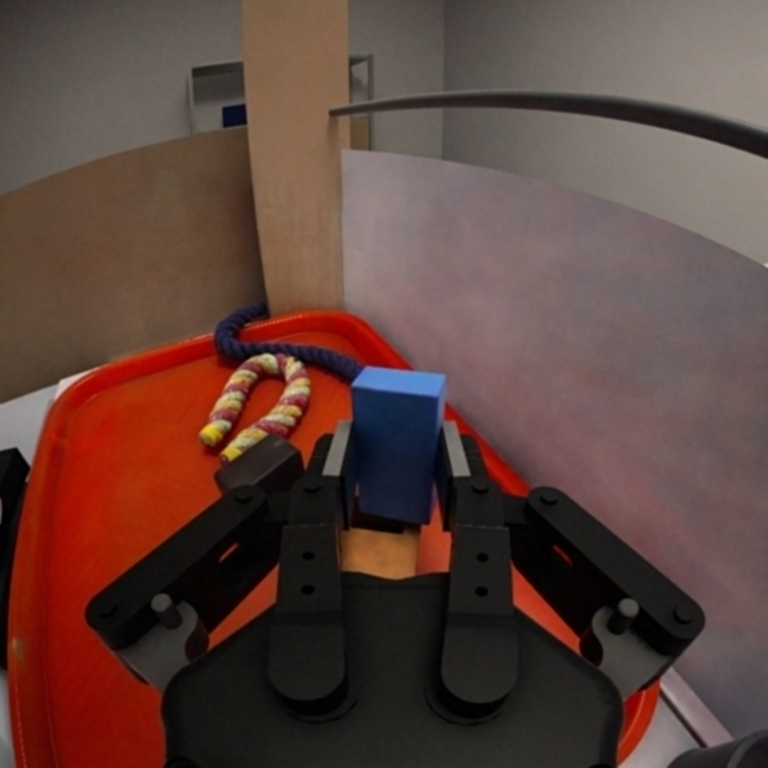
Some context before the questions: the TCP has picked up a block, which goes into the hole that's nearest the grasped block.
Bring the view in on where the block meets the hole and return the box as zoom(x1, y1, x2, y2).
zoom(240, 320, 520, 600)
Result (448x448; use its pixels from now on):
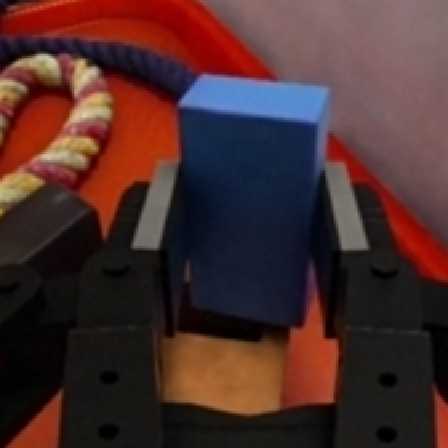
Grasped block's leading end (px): [254, 300]
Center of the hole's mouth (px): [206, 309]
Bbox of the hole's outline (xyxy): [141, 276, 269, 343]
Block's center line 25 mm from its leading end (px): [253, 227]
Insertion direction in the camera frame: [0.00, 0.80, 0.60]
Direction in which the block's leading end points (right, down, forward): [0.03, 0.88, 0.47]
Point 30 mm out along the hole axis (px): [202, 235]
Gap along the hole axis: 5 mm
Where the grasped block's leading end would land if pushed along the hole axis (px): [254, 310]

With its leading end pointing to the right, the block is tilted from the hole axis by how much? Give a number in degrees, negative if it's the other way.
1.2

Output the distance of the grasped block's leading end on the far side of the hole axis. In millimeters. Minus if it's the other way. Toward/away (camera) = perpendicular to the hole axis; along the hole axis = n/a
-1

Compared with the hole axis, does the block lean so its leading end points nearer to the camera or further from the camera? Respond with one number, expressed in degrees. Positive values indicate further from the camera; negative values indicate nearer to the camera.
-8.4

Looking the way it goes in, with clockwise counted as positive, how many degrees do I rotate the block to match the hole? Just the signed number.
-7.9

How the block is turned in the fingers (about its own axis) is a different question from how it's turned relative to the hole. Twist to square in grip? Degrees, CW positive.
-15.3°
